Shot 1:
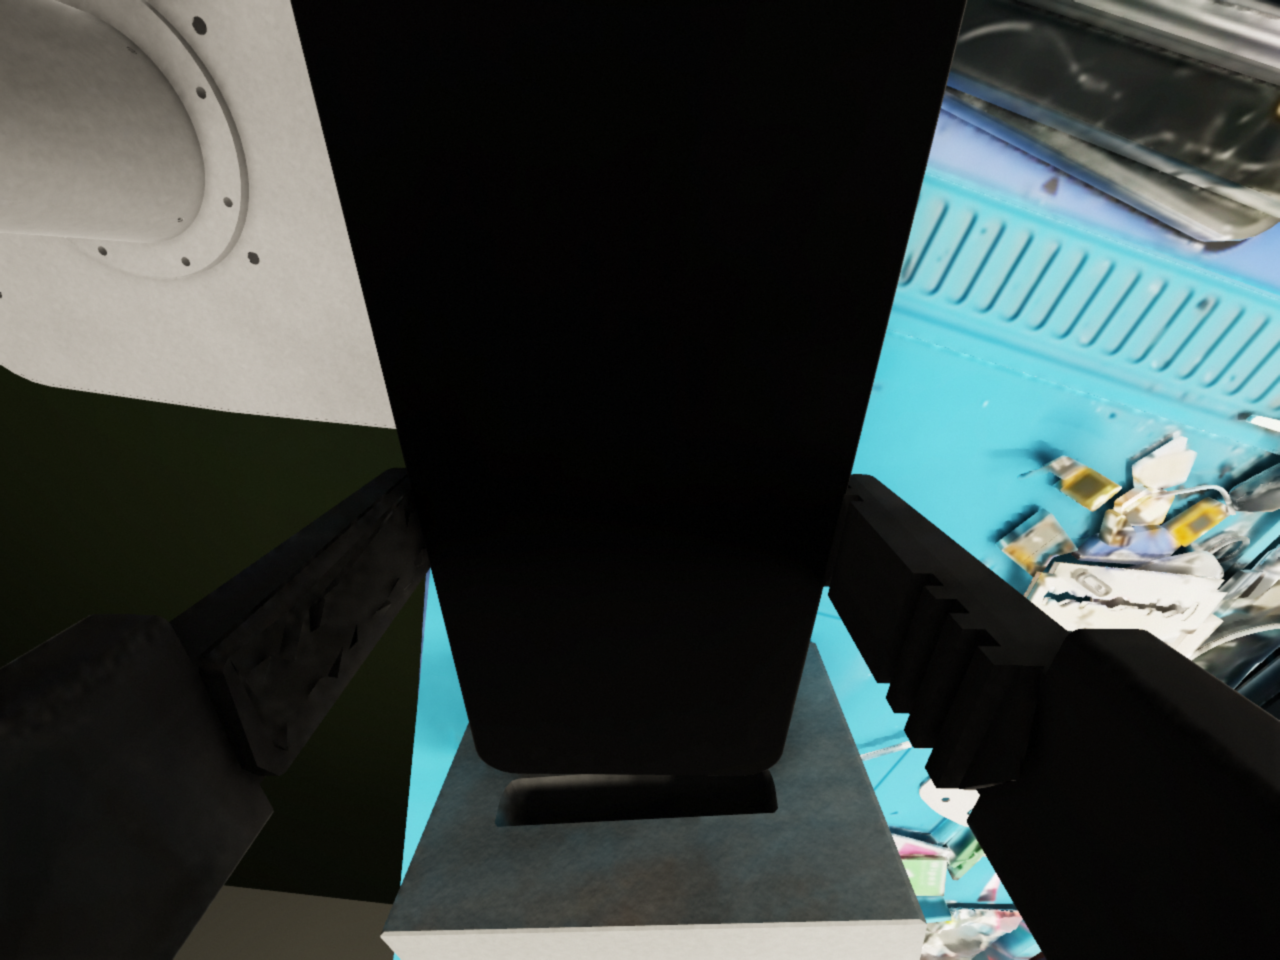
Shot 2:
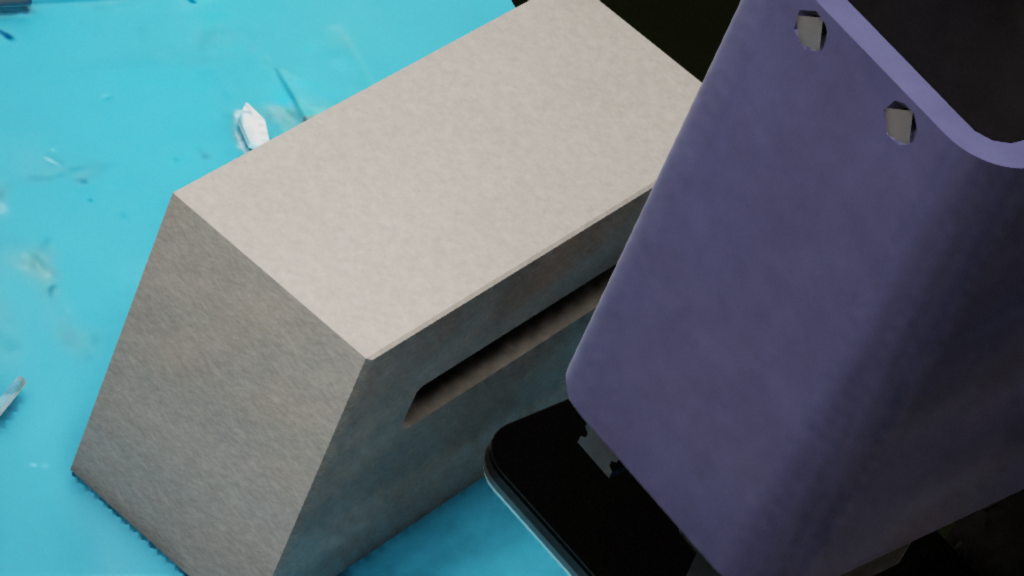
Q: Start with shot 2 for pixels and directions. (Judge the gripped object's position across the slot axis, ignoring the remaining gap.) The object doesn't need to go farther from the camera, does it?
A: Yes, it does.
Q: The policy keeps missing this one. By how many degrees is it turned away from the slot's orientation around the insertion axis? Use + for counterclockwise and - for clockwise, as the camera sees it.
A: 2°
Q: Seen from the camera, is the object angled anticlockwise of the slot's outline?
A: Yes
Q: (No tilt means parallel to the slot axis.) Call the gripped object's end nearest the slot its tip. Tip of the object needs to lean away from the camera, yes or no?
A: No
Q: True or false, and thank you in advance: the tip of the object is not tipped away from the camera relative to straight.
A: False
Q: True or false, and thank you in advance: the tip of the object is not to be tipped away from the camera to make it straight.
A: True
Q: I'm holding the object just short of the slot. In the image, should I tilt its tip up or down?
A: Down
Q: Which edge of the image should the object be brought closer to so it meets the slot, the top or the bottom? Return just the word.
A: bottom
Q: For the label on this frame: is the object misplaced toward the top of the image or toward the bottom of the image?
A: Top
